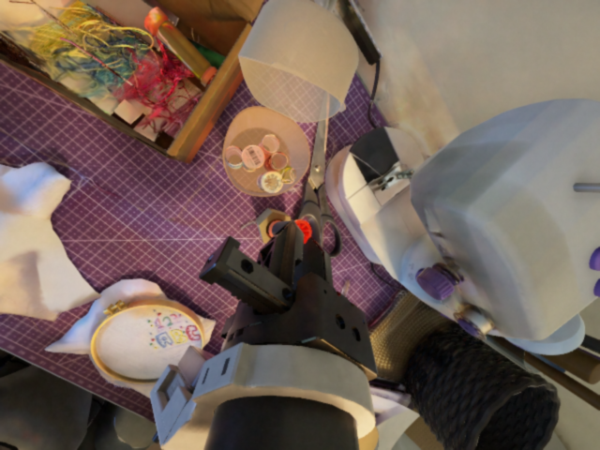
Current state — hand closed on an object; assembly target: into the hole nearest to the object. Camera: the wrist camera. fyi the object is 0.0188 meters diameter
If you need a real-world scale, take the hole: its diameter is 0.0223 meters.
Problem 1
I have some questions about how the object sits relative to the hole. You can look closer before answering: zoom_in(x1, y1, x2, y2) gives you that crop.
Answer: zoom_in(220, 180, 320, 280)
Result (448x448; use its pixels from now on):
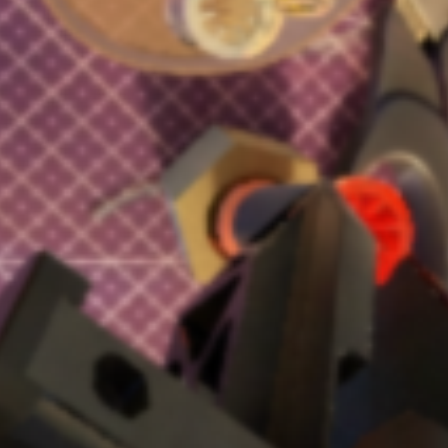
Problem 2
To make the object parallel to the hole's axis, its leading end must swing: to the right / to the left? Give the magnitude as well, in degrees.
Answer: Unclear from this view: somewhere between 30° left and 15° right. A closer look or another angle would help.
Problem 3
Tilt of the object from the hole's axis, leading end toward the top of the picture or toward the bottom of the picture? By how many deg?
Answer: Hard to tell from this view: somewhere between 7° up and 38° down. A closer look or another angle would help.
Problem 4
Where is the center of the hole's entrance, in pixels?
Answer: [255, 222]
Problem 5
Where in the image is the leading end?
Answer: [258, 224]
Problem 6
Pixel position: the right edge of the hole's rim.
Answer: [304, 219]
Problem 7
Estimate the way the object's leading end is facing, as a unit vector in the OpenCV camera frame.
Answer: [-0.42, 0.00, 0.91]
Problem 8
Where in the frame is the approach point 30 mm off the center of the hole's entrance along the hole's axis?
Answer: [281, 253]
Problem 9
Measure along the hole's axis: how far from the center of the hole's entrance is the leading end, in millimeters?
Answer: Unclear from this far: about 0 to 20 mm. A closer look would settle it.
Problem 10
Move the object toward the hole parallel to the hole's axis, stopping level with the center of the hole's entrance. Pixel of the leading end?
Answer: [255, 220]
